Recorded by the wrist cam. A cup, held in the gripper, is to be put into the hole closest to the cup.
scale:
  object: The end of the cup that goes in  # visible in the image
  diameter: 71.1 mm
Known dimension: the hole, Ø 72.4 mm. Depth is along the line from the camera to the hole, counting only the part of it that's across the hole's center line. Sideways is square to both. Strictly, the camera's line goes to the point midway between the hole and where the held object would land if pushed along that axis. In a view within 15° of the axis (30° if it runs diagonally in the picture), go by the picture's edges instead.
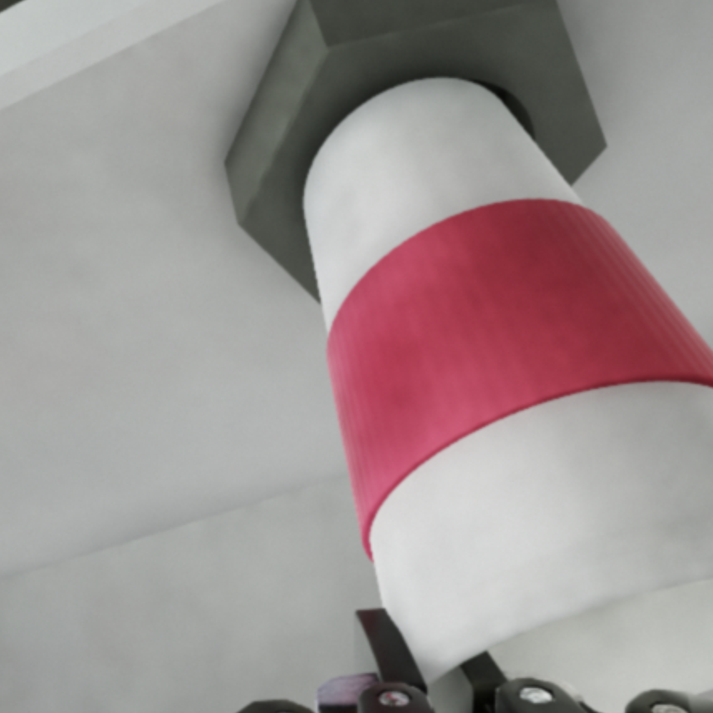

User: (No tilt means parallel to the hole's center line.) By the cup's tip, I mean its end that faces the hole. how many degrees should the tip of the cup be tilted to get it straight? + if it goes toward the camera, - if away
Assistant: +3°
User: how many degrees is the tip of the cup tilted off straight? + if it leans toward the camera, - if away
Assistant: -3°
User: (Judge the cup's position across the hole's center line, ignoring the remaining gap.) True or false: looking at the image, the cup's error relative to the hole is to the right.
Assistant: False
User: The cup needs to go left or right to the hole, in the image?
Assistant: Right
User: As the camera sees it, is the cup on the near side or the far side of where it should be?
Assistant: the near side
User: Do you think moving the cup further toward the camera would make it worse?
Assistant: Yes
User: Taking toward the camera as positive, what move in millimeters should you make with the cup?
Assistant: -7.3 mm
